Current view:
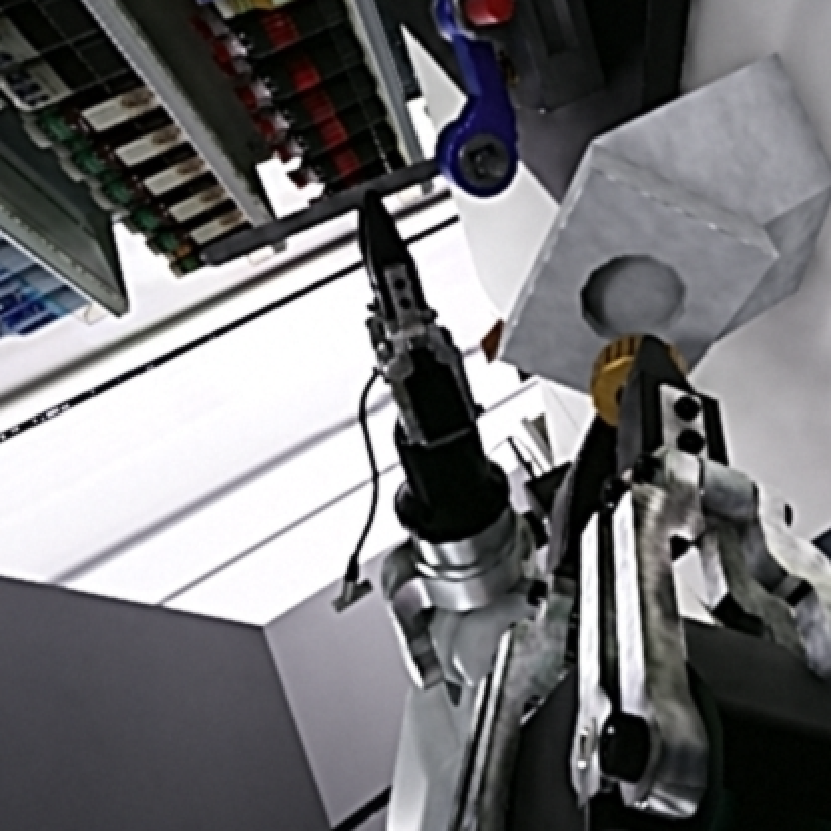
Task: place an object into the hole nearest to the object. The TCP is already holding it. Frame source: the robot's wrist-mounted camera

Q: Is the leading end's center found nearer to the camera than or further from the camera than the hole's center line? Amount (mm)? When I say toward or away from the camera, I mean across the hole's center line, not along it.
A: Further, 13.9 mm

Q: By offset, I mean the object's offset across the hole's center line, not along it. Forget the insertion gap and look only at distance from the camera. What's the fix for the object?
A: Move it toward the camera.

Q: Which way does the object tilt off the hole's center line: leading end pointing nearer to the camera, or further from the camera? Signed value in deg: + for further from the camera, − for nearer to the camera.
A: 1

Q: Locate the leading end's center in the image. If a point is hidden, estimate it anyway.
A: (639,372)

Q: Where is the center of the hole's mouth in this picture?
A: (633,302)

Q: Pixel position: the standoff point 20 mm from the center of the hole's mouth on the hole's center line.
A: (636,338)

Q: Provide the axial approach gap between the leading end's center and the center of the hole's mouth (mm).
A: 18.4 mm

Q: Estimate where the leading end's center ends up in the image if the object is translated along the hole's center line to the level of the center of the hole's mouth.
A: (636,338)

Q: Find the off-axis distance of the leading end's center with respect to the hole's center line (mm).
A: 13.9 mm
